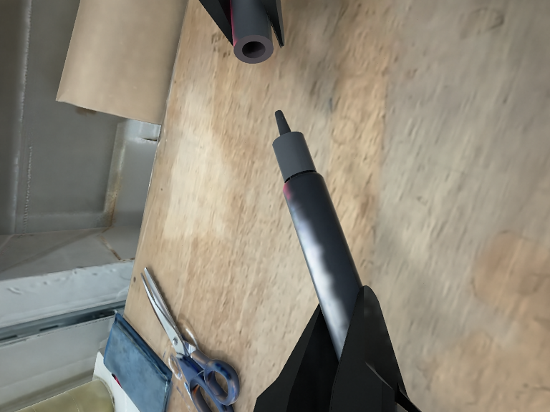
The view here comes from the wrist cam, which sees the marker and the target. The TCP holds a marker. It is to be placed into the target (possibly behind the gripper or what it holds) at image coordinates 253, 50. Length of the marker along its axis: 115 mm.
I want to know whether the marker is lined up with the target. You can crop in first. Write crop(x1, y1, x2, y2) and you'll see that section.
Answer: crop(160, 20, 350, 210)
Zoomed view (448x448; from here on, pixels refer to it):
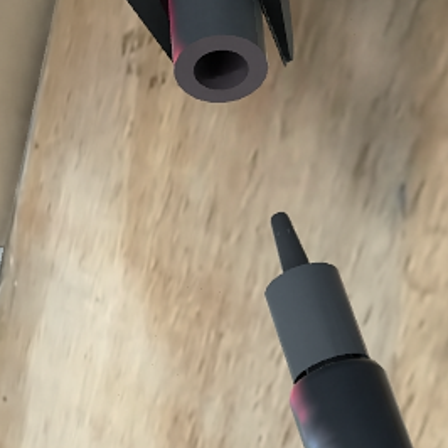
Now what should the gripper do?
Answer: Swing the marker's rear end 11° to the left, pivoting on its leading end. Shift the marker 6.7 mm to the left and 1.7 mm toward the viewer. Then slide it straight in.
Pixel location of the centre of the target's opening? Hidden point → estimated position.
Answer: (221, 70)
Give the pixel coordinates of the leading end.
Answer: (278, 216)
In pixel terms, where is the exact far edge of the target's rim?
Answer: (223, 89)
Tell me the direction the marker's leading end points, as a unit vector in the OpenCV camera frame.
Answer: [-0.28, -0.91, 0.31]
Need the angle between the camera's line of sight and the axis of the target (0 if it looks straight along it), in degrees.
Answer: 49
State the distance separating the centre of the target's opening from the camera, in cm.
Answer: 14.9 cm
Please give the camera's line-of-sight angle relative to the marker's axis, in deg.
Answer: 58
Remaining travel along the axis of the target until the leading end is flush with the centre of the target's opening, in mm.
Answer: 26.8 mm
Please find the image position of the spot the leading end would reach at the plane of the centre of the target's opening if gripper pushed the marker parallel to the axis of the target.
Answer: (262, 73)
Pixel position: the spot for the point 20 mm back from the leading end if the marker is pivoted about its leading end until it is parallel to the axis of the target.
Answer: (291, 334)
